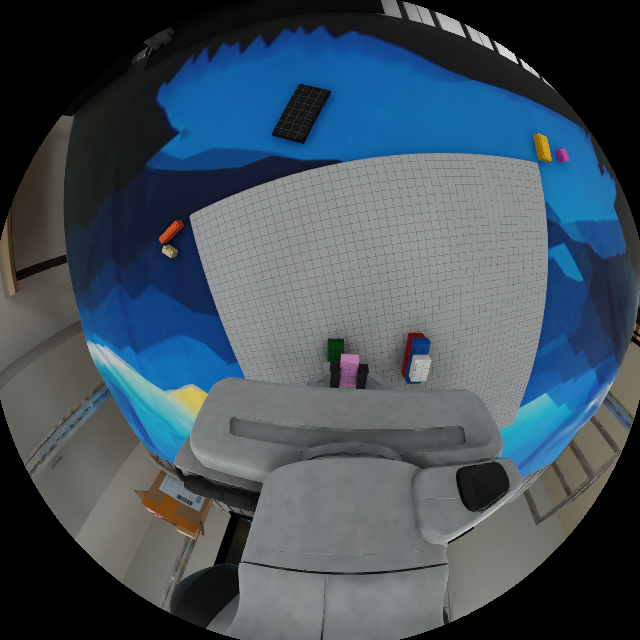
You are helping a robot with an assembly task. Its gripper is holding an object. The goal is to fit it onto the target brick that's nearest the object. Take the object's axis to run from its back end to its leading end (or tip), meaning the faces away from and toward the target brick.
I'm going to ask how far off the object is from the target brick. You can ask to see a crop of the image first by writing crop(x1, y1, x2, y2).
crop(310, 310, 410, 410)
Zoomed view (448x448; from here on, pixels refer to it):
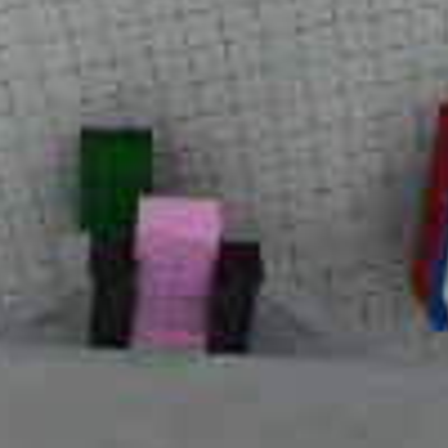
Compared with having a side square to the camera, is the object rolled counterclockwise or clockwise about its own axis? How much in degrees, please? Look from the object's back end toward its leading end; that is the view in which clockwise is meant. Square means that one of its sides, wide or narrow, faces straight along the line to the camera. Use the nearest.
6° clockwise
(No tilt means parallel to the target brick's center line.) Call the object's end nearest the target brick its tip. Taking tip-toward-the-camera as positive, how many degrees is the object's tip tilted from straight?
8 degrees
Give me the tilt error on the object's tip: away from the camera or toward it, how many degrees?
Toward the camera, 8°
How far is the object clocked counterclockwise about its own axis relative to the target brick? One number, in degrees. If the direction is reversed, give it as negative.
-3
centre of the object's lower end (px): (171, 257)
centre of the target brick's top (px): (113, 217)
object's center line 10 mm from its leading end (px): (171, 291)
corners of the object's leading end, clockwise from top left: (139, 195), (219, 201), (200, 313), (127, 308)
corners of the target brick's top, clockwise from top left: (81, 156), (148, 158), (143, 274), (81, 272)
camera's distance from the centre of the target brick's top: 22.2 cm
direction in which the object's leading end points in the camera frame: [0.10, -0.51, 0.85]
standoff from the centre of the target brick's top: 12.9 mm
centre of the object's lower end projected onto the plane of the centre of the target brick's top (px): (171, 223)
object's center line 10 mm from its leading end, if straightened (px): (172, 285)
